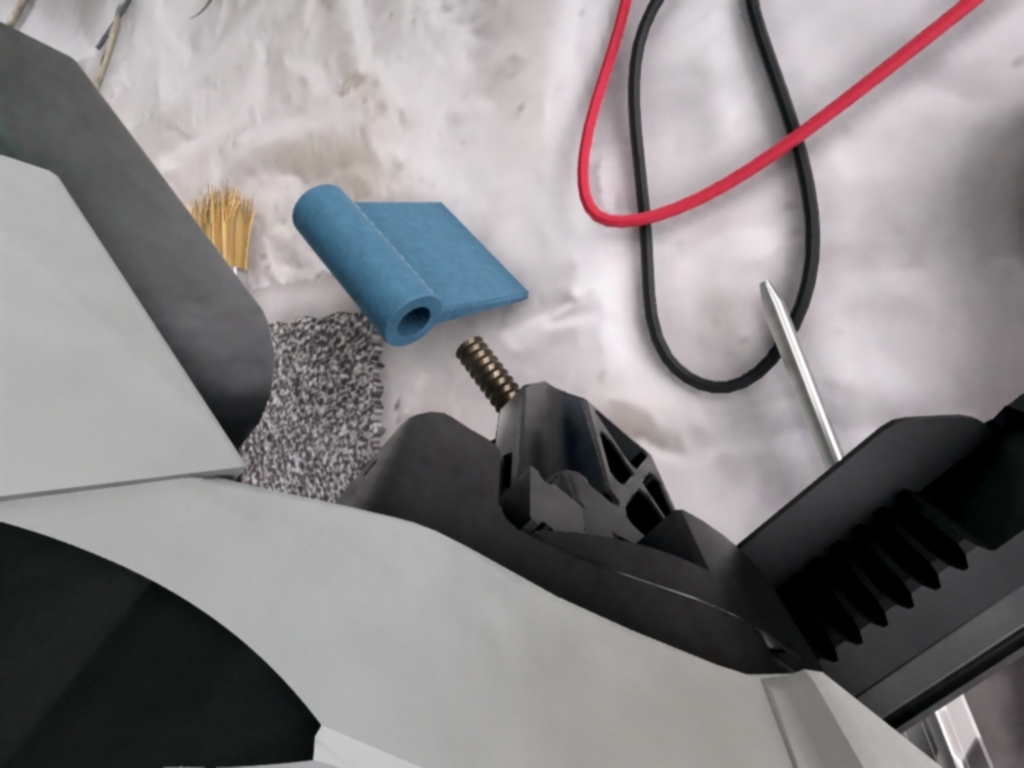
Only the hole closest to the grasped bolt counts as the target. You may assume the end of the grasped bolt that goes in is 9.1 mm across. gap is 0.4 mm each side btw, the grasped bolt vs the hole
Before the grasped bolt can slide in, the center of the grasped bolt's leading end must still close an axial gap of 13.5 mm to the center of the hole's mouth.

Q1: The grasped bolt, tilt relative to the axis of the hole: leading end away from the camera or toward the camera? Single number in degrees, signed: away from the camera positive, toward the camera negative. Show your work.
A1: Leading end at (469, 348)
10 mm back along its center line: (490, 375)
If it were straight, that would be at (493, 375)
The difference has a component of 1.2 px toward the camera
At about 1.55 px/mm, that's 1.2 / 1.55 = 0.8 mm
Its back end leans asin(0.8 / 10) = 5° that way, so its leading end points away from the camera
Answer: 5
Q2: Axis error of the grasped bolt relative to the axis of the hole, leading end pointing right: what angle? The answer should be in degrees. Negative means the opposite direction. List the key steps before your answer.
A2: Leading end at (469, 348)
10 mm back along its center line: (490, 375)
If it were straight, that would be at (493, 375)
The difference has a component of 2.5 px left
At about 4.01 px/mm, that's 2.5 / 4.01 = 0.6 mm
Its back end leans asin(0.6 / 10) = 3° that way, so its leading end points right
Answer: 3
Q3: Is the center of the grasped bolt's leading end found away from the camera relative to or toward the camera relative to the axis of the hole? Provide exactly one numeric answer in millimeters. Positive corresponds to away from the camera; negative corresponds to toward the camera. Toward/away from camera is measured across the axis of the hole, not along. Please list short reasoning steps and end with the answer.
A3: Leading end at (469, 348), hole at (414, 322)
Gap along the axis ≈ 13.5 mm
Pushed straight in, it lands at (439, 313)
Its miss has a component of 10.1 px away from the camera
Scale that way ≈ 2.03 px/mm
Offset = 10.1 / 2.03 = 5.0 mm
Answer: 5.0
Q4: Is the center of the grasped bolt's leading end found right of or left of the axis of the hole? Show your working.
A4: Leading end at (469, 348), hole at (414, 322)
Gap along the axis ≈ 13.5 mm
Pushed straight in, it lands at (439, 313)
Its miss has a component of 25.0 px right
Scale that way ≈ 3.84 px/mm
Offset = 25.0 / 3.84 = 6.5 mm
Answer: right
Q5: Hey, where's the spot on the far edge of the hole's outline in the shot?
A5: (421, 329)
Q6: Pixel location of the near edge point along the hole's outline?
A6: (406, 313)
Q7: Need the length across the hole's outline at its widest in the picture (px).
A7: 39 px
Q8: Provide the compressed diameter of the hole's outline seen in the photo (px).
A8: 21 px
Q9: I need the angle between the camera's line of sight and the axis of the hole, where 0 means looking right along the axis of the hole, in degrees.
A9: 58 degrees
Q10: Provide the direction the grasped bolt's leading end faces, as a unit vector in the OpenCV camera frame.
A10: [-0.55, -0.72, 0.43]
